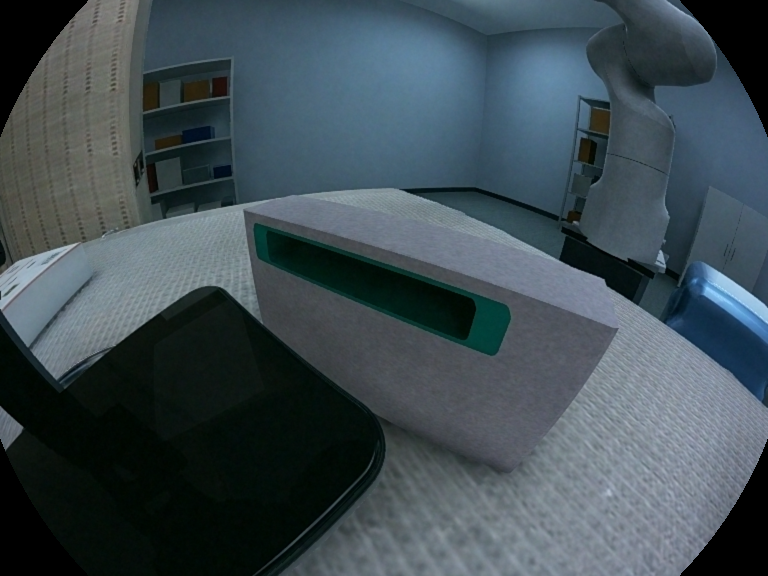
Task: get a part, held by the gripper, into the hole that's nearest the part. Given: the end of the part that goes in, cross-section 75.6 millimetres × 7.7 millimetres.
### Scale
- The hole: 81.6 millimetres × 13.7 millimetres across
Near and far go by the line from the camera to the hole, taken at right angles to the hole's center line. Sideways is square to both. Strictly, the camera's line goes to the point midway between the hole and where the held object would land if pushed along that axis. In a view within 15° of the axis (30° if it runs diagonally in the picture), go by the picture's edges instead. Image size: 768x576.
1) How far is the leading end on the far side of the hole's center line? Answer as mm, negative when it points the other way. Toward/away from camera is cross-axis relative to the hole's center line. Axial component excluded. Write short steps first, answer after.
Leading end at (277, 340), hole at (346, 275)
Gap along the axis ≈ 32.9 mm
Pushed straight in, it lands at (359, 283)
Its miss has a component of 6.3 px towards the camera
Scale that way ≈ 2.25 px/mm
Offset = 6.3 / 2.25 = 2.8 mm
Answer: -2.8
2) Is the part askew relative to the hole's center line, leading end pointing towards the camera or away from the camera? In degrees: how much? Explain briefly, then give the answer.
If it were straight, the part would be seen about 66° from end-on
It's seen about 78° from end-on
Its rear end leans 78 - 66 = 12° away from the camera, so its leading end points towards the camera
Answer: Towards, 12 deg
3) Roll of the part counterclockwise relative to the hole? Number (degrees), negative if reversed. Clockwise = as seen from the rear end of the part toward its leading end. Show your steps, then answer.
Across its leading end, its midline runs from (222, 289) to (387, 424)
Matched to the hole, that would run from (221, 288) to (387, 425)
So it's rolled about 1° counterclockwise
Answer: 1
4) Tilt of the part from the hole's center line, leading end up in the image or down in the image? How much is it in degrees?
Up, 3 deg
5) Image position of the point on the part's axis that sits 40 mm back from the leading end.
(149, 445)
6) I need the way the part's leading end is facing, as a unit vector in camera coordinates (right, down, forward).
[0.62, -0.53, 0.58]
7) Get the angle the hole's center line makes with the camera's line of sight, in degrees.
47 deg
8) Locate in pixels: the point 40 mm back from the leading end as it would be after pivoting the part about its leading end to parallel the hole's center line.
(135, 442)
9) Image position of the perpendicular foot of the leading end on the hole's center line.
(263, 328)
